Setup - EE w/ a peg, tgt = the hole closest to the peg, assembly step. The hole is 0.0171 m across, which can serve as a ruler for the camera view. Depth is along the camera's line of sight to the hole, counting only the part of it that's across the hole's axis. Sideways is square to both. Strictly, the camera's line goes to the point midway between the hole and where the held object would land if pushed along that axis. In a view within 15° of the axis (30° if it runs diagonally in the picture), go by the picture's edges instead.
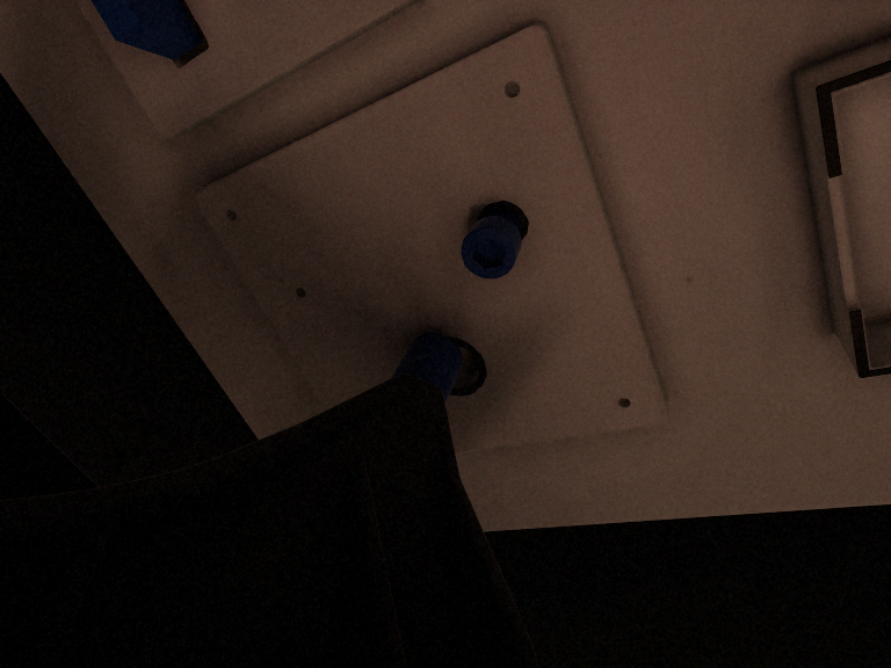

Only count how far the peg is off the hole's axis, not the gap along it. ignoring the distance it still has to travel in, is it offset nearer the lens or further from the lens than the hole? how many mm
nearer the lens, 5.2 mm

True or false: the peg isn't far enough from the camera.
True

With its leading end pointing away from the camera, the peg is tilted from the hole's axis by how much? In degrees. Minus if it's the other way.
+1
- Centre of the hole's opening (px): [452, 367]
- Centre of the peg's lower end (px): [436, 355]
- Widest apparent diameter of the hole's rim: 56 px
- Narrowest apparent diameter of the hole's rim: 43 px
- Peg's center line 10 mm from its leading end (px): [426, 374]
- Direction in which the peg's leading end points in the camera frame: [0.27, -0.51, 0.82]

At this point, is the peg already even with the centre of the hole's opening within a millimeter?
No
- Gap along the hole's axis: 4.9 mm
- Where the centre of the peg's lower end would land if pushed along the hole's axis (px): [441, 346]
